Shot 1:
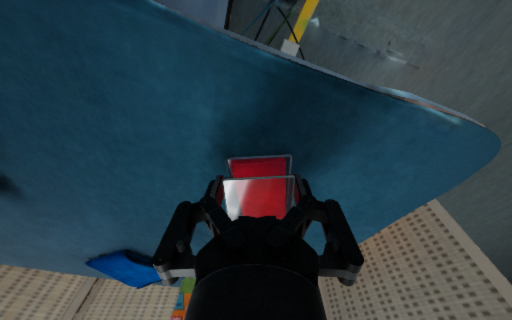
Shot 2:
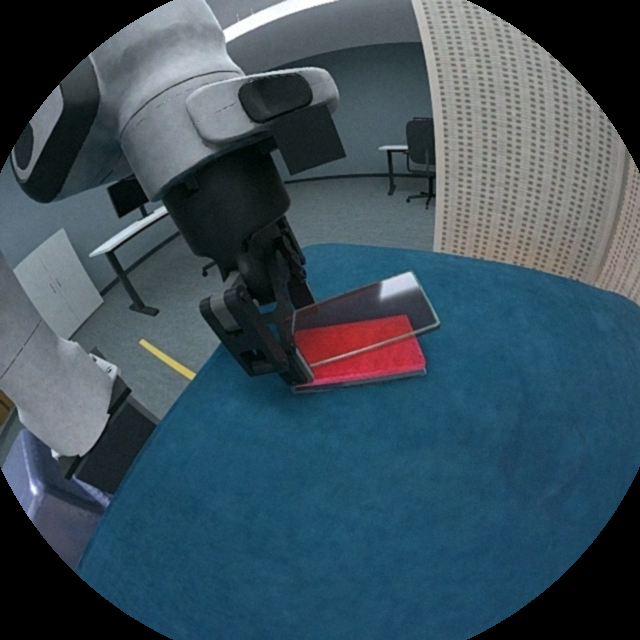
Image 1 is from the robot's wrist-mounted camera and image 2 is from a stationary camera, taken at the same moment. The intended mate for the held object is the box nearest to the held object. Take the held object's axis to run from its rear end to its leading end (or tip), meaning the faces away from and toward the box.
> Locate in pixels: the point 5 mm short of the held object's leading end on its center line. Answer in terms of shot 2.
(355, 315)
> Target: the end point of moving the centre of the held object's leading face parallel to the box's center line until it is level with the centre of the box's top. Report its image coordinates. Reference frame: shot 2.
(359, 345)
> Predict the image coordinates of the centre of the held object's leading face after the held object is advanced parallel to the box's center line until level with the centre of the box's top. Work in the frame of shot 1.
(261, 197)
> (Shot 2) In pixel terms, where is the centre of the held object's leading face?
(357, 319)
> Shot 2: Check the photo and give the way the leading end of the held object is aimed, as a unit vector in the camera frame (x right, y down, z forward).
[0.43, 0.68, 0.59]
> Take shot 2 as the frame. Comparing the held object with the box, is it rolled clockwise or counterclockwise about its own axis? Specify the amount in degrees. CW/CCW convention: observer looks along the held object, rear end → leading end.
clockwise, 1°
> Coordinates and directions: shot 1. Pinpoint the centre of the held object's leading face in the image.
(261, 218)
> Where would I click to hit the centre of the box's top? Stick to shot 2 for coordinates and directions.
(355, 345)
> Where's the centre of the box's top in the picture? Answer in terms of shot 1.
(261, 195)
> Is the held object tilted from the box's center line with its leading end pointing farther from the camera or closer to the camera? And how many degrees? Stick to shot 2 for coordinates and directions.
closer, 1°
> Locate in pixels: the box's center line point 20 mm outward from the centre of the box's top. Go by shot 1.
(261, 207)
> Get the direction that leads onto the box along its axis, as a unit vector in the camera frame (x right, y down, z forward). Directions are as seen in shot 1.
[0.03, -0.65, 0.76]
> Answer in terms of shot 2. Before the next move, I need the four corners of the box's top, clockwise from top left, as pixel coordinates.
(296, 330), (406, 314), (426, 363), (293, 382)
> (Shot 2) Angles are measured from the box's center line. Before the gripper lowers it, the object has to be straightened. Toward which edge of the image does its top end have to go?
Right
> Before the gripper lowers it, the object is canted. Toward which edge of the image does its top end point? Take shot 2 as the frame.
Left
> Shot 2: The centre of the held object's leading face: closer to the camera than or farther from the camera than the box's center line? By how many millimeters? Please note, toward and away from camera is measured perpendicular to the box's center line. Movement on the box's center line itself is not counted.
closer, 0.6 mm
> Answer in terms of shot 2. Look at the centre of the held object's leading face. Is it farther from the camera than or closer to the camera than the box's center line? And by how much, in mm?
closer, 0.6 mm
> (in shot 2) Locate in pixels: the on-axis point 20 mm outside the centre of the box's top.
(354, 331)
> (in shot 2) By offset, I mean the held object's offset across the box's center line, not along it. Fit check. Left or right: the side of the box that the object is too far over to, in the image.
Right
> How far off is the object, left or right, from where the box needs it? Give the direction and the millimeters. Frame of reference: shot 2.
3.3 mm right
